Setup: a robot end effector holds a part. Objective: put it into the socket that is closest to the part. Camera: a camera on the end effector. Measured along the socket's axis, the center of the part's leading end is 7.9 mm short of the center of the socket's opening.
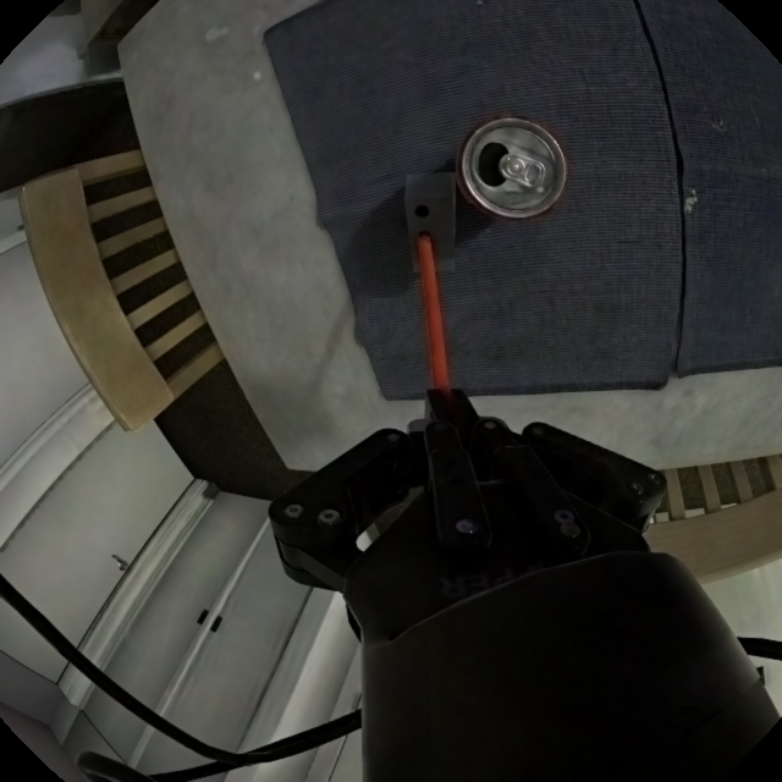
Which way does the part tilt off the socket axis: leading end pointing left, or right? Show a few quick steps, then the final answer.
Leading end at [423, 238]
50 mm back along its center line: [431, 294]
If it were straight, that would be at [422, 285]
The difference has a component of 8.6 px right
At about 1.69 px/mm, that's 8.6 / 1.69 = 5.1 mm
Its rear end leans asin(5.1 / 50) = 6° that way, so its leading end points left
=> Left

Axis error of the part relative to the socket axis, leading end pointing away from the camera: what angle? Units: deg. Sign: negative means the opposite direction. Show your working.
Leading end at [423, 238]
50 mm back along its center line: [431, 294]
If it were straight, that would be at [422, 285]
The difference has a component of 9.5 px away from the camera
At about 1.22 px/mm, that's 9.5 / 1.22 = 7.8 mm
Its rear end leans asin(7.8 / 50) = 9° that way, so its leading end points towards the camera
=> -9

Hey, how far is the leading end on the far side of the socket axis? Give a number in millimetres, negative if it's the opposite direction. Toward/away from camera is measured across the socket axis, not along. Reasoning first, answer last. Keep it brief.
Leading end at [423, 238], socket at [424, 237]
Gap along the axis ≈ 7.9 mm
Pushed straight in, it lands at [424, 232]
Its miss has a component of 5.1 px towards the camera
Scale that way ≈ 1.15 px/mm
Offset = 5.1 / 1.15 = 4.4 mm
=> -4.4
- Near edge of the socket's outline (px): [424, 231]
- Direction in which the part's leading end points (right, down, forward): [-0.03, -0.93, 0.37]
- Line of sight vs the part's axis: 44 degrees
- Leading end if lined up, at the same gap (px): [424, 243]
